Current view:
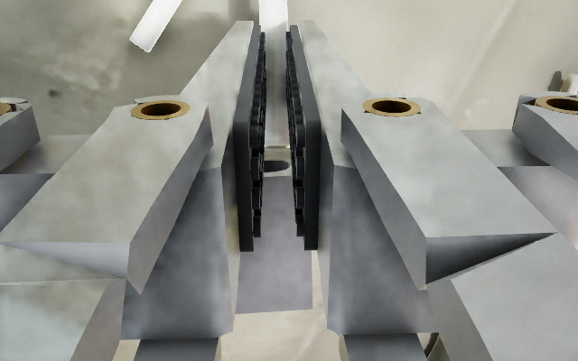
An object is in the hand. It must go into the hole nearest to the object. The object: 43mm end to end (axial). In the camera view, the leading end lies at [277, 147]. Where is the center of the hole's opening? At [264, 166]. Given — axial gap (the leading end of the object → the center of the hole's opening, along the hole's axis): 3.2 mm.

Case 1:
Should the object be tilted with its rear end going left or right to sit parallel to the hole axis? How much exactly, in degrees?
1 degree left

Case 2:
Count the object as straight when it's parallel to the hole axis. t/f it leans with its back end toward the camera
false

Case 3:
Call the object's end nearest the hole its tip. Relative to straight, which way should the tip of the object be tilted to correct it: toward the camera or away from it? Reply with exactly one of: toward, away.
away

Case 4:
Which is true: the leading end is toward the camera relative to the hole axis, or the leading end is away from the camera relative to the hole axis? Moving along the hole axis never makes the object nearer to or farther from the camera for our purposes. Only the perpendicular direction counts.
Away

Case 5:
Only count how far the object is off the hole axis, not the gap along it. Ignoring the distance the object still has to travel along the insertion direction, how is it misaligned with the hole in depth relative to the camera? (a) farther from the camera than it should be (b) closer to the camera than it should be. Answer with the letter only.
a
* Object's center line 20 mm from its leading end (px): [275, 75]
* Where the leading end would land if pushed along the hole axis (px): [278, 158]
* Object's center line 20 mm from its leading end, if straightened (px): [274, 72]
